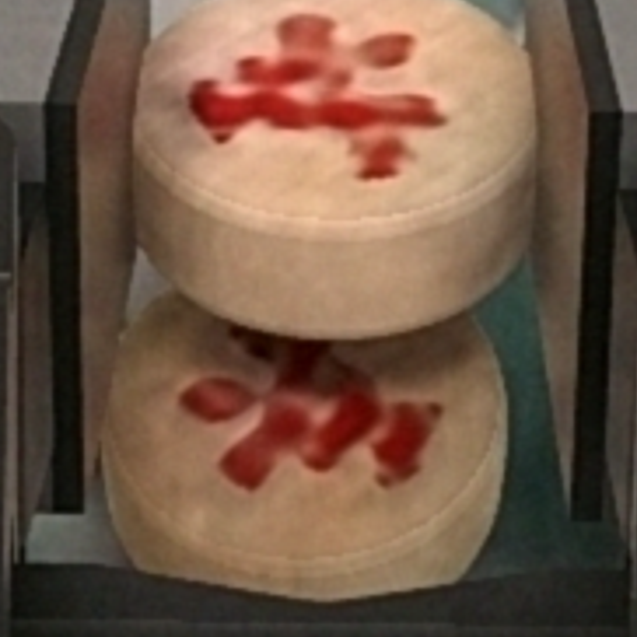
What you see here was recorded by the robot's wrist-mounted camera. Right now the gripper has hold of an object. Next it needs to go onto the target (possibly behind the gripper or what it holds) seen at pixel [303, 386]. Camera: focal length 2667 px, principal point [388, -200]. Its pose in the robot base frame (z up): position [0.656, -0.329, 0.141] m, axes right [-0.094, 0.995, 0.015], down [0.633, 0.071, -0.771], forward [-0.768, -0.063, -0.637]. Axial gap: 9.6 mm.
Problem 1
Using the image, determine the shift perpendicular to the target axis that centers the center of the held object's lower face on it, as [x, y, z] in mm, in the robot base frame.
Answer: [5.7, -1.3, 0.0]

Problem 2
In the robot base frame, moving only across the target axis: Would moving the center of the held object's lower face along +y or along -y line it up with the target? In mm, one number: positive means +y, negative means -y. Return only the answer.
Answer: -1
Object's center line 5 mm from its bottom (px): [335, 144]
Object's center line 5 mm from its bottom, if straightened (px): [335, 153]
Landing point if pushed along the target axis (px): [334, 314]
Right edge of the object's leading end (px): [540, 210]
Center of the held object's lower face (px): [334, 210]
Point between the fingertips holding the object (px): [337, 62]

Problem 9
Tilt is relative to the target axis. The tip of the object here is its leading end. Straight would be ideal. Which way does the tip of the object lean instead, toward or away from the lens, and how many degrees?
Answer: Toward the lens, 9°

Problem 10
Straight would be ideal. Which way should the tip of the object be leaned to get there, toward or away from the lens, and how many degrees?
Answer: Away from the lens, 9°

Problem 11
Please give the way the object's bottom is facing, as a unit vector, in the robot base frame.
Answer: [0.16, 0.01, -0.99]

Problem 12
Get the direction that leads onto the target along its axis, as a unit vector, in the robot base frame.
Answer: [0.00, 0.00, -1.00]
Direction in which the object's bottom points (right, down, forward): [-0.02, 0.86, 0.51]

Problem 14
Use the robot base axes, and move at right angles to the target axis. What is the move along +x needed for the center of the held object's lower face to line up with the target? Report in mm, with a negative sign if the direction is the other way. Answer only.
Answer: 6

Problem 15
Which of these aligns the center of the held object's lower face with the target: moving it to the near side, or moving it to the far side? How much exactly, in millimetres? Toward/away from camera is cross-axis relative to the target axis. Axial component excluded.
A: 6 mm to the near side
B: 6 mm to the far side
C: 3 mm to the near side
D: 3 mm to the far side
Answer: A

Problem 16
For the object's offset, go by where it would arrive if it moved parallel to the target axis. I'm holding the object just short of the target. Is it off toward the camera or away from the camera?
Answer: It's off away from the camera.
